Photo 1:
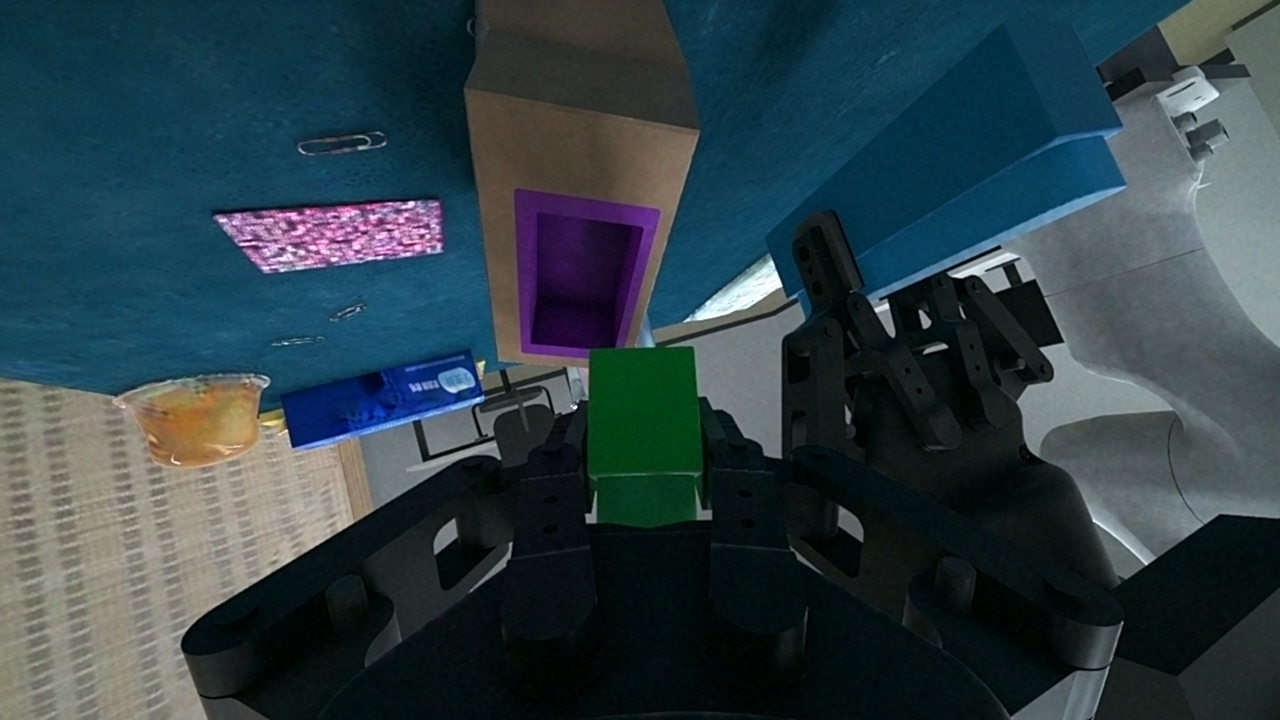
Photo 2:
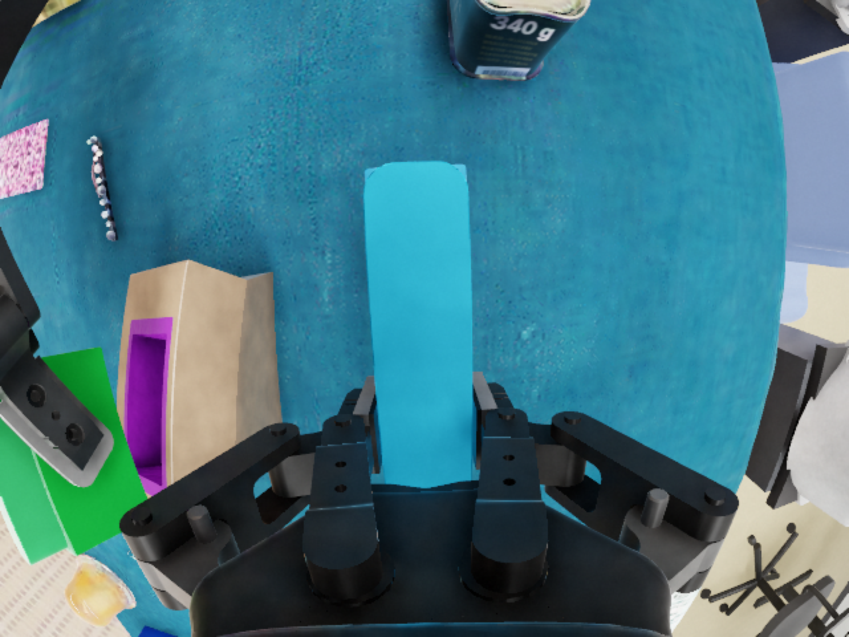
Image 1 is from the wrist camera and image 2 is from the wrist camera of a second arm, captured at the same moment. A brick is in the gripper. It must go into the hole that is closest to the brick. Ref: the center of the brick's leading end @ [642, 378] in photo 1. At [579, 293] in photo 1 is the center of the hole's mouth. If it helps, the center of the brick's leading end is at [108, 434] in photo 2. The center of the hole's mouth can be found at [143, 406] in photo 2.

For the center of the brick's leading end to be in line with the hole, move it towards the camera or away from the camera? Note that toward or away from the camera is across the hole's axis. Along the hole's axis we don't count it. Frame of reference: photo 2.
Away
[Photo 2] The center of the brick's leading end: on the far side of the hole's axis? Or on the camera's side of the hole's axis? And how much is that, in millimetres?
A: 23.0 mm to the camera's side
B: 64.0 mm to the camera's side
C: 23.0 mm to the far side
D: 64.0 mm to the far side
A
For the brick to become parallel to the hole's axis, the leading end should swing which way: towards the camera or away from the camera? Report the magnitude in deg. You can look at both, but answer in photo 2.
1.0° towards
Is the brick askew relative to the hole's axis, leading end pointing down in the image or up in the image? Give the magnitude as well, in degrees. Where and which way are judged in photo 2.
16.0° up
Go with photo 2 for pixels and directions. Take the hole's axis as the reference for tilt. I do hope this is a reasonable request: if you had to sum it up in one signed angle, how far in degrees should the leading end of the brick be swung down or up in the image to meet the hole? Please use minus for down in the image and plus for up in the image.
-16.0°
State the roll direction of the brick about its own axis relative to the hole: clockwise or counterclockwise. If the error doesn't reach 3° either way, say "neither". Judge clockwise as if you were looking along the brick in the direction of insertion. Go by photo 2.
Counterclockwise
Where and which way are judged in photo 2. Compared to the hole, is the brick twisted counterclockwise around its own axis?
Yes
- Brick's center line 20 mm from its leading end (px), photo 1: [643, 434]
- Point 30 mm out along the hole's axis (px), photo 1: [574, 360]
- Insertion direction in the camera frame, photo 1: [-0.03, -0.82, 0.58]
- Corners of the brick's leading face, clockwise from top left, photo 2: [75, 360], [101, 346], [155, 515], [121, 507]
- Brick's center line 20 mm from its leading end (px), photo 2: [64, 449]
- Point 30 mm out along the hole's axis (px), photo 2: [86, 403]
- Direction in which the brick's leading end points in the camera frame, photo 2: [0.32, -0.10, 0.94]
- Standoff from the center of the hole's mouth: 29.0 mm
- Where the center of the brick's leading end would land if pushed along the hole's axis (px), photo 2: [169, 434]
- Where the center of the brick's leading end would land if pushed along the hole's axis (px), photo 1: [639, 316]
